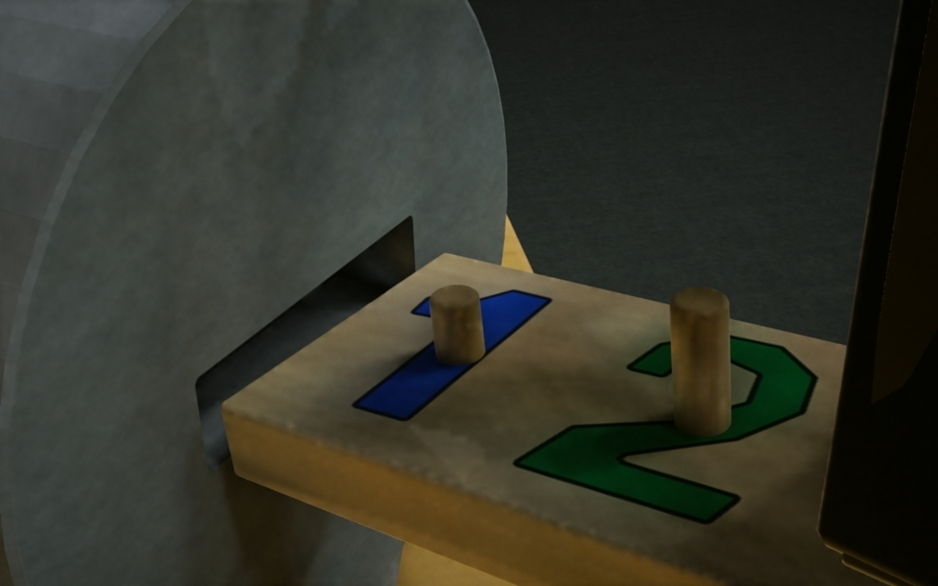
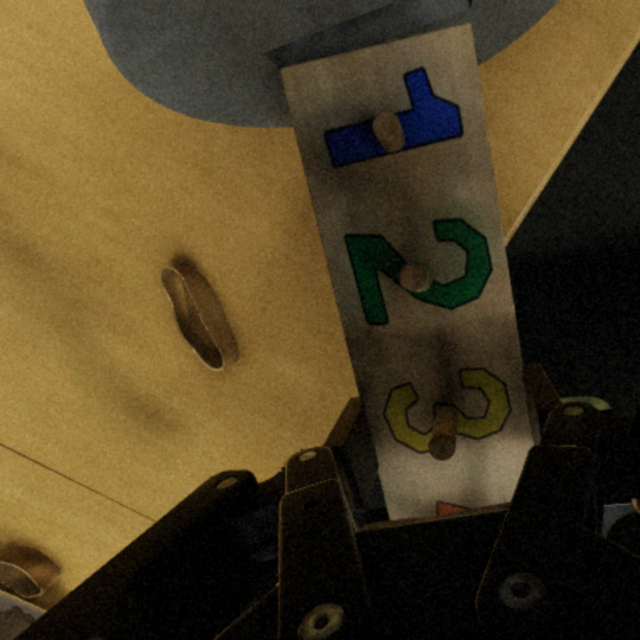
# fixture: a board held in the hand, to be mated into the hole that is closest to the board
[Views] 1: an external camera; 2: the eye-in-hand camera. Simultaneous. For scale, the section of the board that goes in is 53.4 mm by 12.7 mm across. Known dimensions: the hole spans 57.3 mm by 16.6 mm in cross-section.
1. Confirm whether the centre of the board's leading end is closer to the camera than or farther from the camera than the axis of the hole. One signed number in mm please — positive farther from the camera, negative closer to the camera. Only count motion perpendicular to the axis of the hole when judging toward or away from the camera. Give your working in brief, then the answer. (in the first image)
The first image: leading end at [346, 354], hole at [319, 333]
The second image: leading end at [377, 56], hole at [371, 29]
Let g be the gap along the axis, d the offset away from the first image's camera, and s the offset downward in the first image
s ≈ 2.0 mm
In the first image it looks 5.1 mm out along the axis: 0.85 g + 0.53 d = 5.1
In the second image it looks -0.6 mm across the axis (right is positive): 0.81 d - 0.59 s = -0.6
Solving: g = 5.6 mm, d = 0.7 mm
=> 0.7
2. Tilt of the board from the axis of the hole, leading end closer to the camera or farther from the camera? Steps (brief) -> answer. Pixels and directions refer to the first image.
If it were straight, the board would be seen about 60° from end-on
It's seen about 52° from end-on
Its back end leans 60 - 52 = 8° closer to the camera, so its leading end points farther from the camera
=> Farther
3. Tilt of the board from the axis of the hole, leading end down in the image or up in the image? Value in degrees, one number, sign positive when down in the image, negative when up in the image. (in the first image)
0
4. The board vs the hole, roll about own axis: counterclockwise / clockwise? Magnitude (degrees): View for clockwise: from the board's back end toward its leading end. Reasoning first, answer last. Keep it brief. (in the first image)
Across its leading end, its midline runs from [340, 319] to [351, 389]
Matched to the hole, that would run from [340, 319] to [352, 389]
So it's rolled about 0°
=> 0 deg
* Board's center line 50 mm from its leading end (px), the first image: [624, 438]
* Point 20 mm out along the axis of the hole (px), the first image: [426, 366]
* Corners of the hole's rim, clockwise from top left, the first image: [194, 380], [412, 213], [416, 296], [208, 474]
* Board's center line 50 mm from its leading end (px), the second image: [413, 241]
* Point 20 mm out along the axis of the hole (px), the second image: [395, 110]
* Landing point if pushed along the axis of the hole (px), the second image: [370, 33]
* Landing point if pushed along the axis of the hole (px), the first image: [317, 345]
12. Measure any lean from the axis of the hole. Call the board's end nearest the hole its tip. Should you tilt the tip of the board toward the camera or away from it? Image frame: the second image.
toward
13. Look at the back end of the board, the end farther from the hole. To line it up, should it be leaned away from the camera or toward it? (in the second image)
Away
